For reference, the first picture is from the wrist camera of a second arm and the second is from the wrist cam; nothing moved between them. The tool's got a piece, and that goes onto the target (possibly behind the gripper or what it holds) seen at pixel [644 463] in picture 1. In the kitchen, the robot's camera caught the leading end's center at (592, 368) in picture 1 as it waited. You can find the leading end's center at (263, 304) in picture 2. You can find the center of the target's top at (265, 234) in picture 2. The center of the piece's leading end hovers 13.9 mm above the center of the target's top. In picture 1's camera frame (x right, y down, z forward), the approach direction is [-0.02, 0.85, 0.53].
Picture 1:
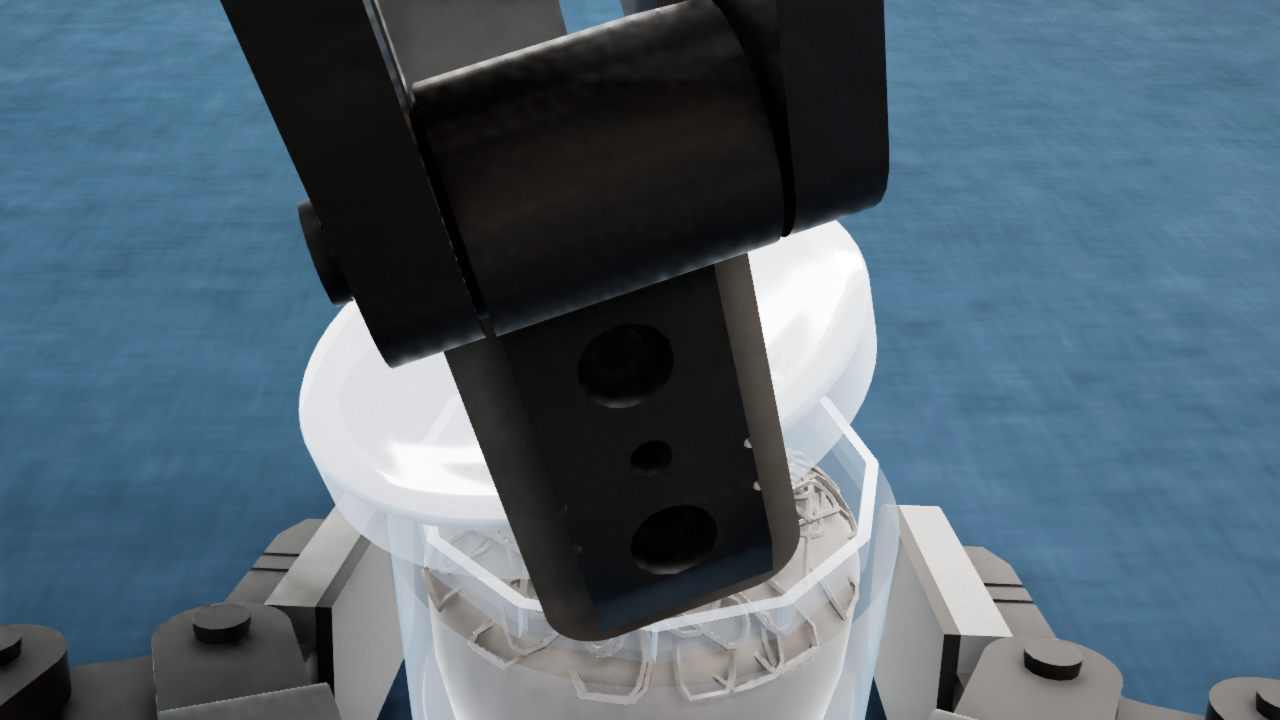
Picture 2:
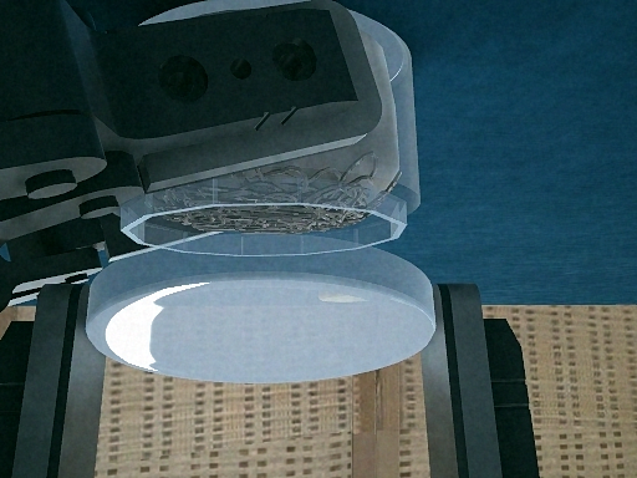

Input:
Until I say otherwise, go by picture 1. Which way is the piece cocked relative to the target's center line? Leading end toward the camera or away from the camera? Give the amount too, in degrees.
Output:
4° away
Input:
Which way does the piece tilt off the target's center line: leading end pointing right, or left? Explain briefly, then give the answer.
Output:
Leading end at (592, 368)
10 mm back along its center line: (569, 292)
If it were straight, that would be at (593, 286)
The difference has a component of 23.3 px left
At about 9.78 px/mm, that's 23.3 / 9.78 = 2.4 mm
Its back end leans asin(2.4 / 10) = 14° that way, so its leading end points right
So: Right
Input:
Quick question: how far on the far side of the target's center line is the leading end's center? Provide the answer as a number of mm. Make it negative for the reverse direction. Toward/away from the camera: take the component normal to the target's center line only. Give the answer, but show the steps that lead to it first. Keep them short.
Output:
Picture 1: leading end at (592, 368), target at (644, 463)
Picture 2: leading end at (263, 304), target at (265, 234)
Let g be the gap along the axis, d the offset away from picture 1's camera, and s the offset to the right in picture 1
s ≈ -5.9 mm
In picture 1 it looks 9.9 mm out along the axis: 0.8 g + 0.6 d + 0.02 s = 9.9
In picture 2 it looks -0.5 mm across the axis (right is positive): 0.97 d - 0.24 s = -0.5
Solving: g = 14.0 mm, d = -2.0 mm
So: -2.0
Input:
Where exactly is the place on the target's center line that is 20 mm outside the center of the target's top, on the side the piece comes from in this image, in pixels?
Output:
(649, 311)
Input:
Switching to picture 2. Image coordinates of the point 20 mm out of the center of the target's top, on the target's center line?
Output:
(266, 340)
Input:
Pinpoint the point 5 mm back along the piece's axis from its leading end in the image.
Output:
(263, 331)
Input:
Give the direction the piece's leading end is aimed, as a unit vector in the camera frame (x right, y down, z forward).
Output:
[-0.03, -0.91, 0.42]
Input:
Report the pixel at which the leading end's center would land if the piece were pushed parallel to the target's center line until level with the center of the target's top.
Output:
(263, 227)
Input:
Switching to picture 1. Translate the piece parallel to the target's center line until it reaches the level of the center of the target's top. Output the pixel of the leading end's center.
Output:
(592, 473)
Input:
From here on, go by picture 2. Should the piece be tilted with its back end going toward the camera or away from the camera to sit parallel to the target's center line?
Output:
Away
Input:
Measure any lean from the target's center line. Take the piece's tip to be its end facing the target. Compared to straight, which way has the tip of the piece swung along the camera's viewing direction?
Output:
Away from the camera
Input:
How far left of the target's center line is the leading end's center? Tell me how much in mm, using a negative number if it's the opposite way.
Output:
0.5
